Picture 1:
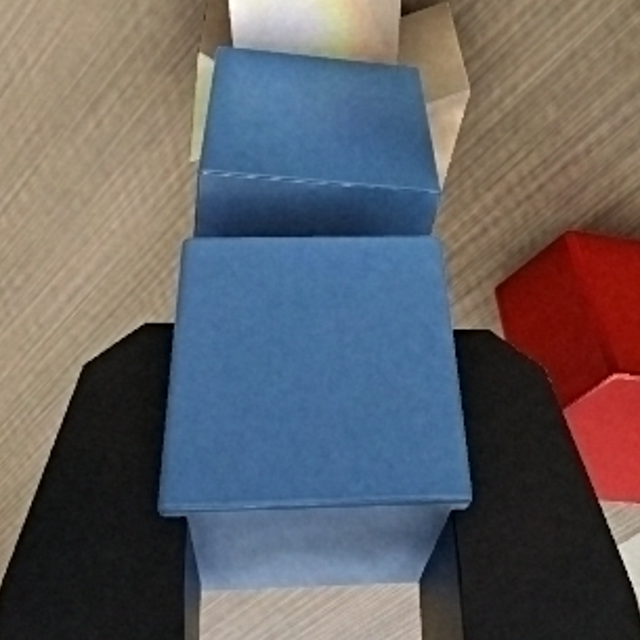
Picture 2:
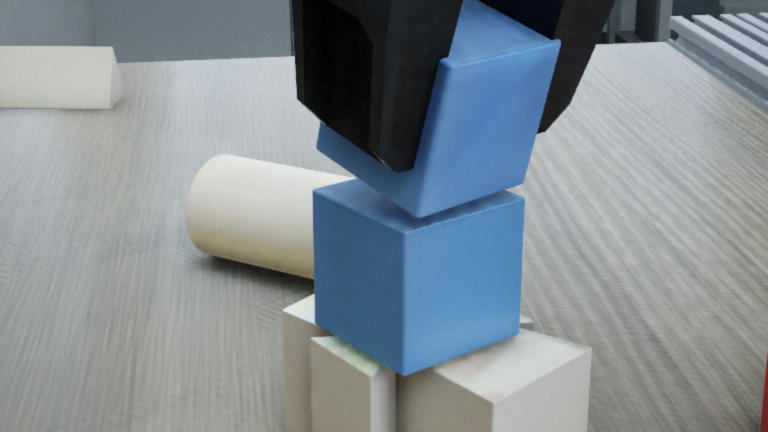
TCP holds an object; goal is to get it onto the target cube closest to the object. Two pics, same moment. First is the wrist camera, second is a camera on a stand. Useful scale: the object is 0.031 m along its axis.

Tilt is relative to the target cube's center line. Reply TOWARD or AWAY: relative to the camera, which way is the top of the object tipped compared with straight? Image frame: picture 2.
TOWARD
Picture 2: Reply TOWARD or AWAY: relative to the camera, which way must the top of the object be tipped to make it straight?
AWAY
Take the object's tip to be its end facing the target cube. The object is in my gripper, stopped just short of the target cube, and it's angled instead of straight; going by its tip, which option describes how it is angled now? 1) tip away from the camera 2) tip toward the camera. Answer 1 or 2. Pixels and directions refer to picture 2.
1
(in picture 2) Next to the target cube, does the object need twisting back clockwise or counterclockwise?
clockwise
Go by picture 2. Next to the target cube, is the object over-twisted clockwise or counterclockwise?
counterclockwise
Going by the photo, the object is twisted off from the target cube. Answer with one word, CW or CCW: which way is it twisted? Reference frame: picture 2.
CCW
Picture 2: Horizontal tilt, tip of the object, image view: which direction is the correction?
Right
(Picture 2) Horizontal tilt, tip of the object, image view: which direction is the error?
Left
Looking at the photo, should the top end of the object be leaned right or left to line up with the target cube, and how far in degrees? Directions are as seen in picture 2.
Left, 11°
